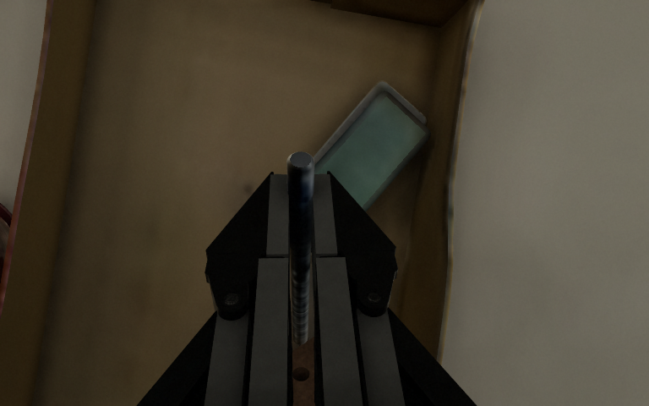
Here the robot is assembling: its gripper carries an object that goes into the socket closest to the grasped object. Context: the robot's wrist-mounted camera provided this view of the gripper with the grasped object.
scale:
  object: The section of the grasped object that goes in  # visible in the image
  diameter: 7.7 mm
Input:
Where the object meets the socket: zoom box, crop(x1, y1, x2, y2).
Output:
crop(220, 280, 340, 400)
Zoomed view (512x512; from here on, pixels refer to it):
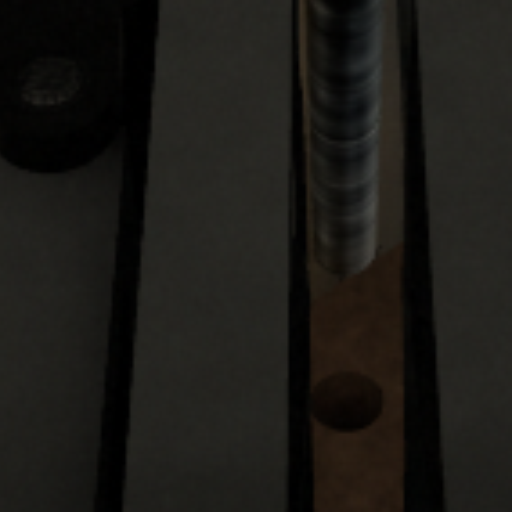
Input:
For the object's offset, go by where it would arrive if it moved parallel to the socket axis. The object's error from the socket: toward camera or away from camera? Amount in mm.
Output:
Away from camera, 11.5 mm.
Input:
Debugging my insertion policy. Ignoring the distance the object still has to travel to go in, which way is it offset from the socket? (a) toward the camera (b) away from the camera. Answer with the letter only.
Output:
b
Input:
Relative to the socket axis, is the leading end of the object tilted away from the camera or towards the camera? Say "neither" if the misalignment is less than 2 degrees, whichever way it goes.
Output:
away
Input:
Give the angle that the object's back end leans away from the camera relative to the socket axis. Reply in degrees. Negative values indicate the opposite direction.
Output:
-21
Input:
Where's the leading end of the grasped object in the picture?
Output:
(344, 248)
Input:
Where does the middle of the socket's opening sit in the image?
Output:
(346, 401)
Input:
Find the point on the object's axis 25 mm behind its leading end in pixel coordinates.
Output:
(344, 161)
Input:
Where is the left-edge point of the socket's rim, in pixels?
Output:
(309, 401)
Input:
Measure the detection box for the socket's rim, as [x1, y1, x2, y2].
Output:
[310, 371, 383, 431]
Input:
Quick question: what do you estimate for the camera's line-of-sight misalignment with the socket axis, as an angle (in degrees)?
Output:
39
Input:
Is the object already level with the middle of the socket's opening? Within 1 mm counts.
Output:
no
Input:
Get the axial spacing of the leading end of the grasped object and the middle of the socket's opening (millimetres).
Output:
13.4
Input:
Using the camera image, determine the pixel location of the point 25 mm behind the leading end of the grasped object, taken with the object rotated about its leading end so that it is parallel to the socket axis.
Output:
(344, 92)
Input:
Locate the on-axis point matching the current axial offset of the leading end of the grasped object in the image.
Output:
(347, 323)
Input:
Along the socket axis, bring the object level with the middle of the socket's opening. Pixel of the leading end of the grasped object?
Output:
(344, 324)
